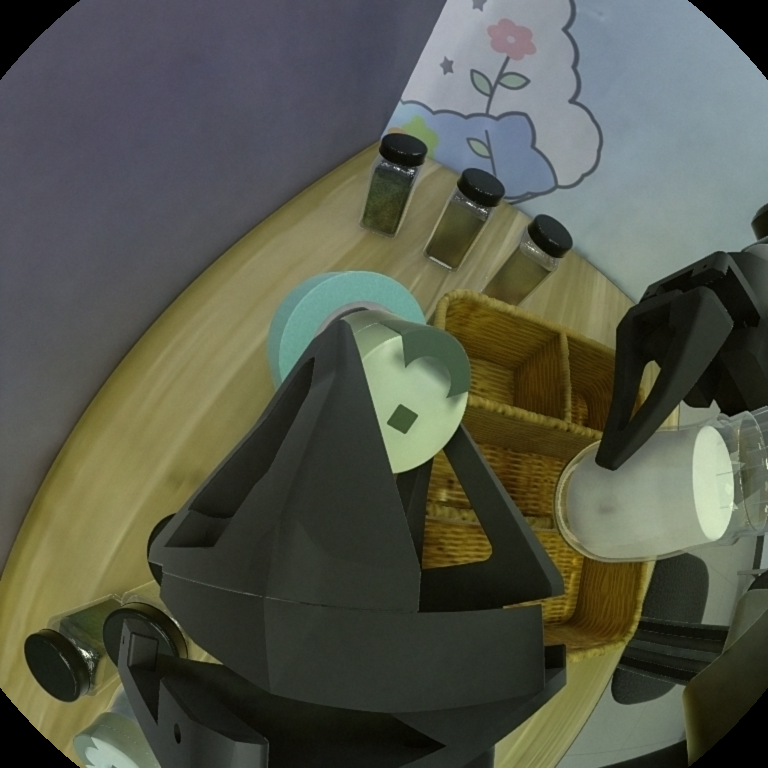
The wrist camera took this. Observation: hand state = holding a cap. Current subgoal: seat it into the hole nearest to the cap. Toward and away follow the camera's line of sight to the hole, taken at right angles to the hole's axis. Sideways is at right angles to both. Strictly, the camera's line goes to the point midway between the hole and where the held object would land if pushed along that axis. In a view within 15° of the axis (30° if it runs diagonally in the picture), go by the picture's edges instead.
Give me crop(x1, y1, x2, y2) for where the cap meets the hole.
crop(160, 250, 540, 630)
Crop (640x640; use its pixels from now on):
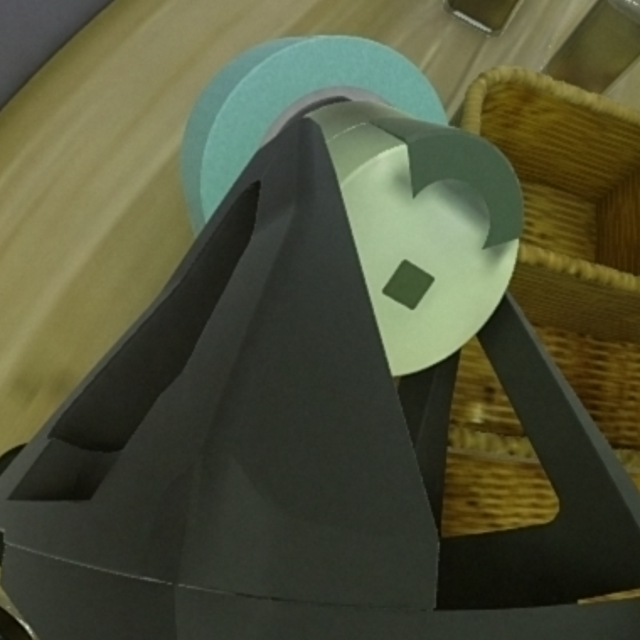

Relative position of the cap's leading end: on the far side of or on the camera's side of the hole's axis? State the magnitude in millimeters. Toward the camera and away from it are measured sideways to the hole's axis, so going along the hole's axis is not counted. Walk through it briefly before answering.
Leading end at (351, 215), hole at (339, 177)
Gap along the axis ≈ 55.6 mm
Pushed straight in, it lands at (267, 165)
Its miss has a component of 69.3 px towards the camera
Scale that way ≈ 2.91 px/mm
Offset = 69.3 / 2.91 = 23.8 mm
Answer: Camera's side, 23.8 mm

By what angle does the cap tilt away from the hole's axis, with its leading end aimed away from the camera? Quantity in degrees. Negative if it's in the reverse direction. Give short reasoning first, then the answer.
If it were straight, the cap would be seen about 32° from end-on
It's seen about 31° from end-on
Its rear end leans 32 - 31 = 1° towards the camera, so its leading end points away from the camera
Answer: +1

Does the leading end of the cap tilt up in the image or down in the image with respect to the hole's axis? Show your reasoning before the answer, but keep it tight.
Leading end at (351, 215)
20 mm back along its center line: (396, 249)
If it were straight, that would be at (400, 244)
The difference has a component of 6.4 px down in the image
At about 5.39 px/mm, that's 6.4 / 5.39 = 1.2 mm
Its rear end leans asin(1.2 / 20) = 3° that way, so its leading end points up in the image
Answer: Up

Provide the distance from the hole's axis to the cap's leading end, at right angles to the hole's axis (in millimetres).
24.9 mm
